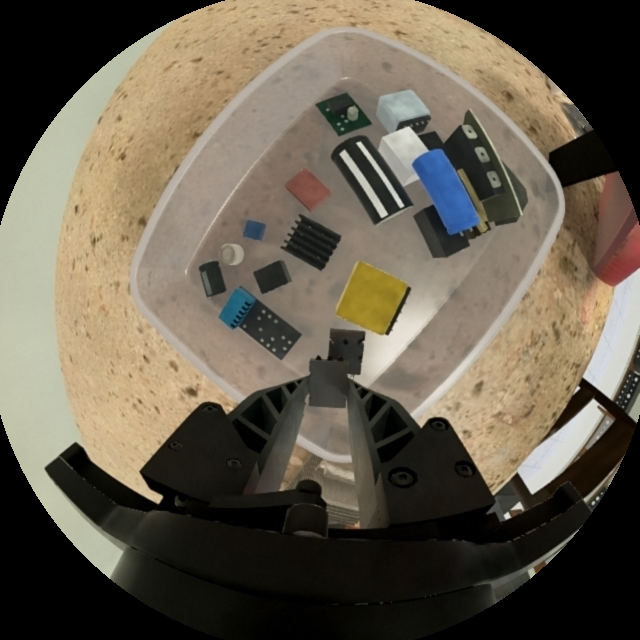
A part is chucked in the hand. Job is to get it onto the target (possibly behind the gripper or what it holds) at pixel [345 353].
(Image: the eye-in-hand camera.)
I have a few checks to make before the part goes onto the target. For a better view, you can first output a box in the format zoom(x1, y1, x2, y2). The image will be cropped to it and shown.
zoom(240, 270, 380, 410)
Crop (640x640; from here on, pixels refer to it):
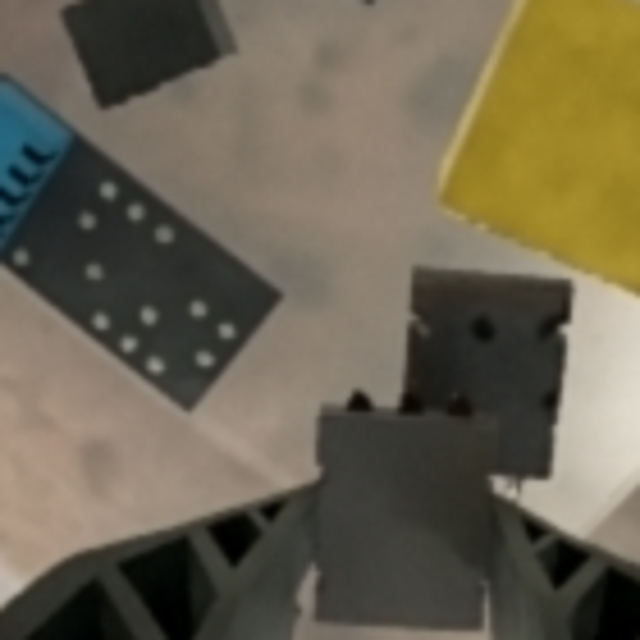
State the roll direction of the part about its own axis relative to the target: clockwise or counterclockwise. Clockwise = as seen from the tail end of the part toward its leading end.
counterclockwise
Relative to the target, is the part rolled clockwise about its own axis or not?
no
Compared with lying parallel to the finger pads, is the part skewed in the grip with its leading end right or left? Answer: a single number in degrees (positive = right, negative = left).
-0.1
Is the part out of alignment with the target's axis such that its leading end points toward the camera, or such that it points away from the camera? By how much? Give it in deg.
away, 6.4°
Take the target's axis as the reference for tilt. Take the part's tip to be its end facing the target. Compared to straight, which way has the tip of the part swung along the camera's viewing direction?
Away from the camera
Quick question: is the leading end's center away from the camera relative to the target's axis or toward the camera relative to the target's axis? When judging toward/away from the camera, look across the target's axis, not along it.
away
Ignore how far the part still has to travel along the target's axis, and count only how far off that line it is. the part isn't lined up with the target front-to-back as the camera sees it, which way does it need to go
forward, toward the camera
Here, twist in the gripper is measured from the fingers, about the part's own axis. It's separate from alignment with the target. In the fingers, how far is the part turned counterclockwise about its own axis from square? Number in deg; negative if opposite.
1.1
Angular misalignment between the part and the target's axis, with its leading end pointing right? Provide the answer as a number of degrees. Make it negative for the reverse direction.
-1.2
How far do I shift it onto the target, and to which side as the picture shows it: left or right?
8.1 mm to the right
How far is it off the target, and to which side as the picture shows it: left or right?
8.1 mm to the left
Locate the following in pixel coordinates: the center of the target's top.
(483, 383)
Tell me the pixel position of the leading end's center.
(405, 512)
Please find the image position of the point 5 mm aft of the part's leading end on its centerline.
(403, 530)
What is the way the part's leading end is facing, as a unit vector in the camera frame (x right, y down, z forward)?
[0.08, -0.13, 0.99]
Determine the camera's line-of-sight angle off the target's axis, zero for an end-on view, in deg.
22.0°
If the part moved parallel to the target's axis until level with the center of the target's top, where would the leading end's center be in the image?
(412, 462)
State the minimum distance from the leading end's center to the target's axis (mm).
14.0 mm
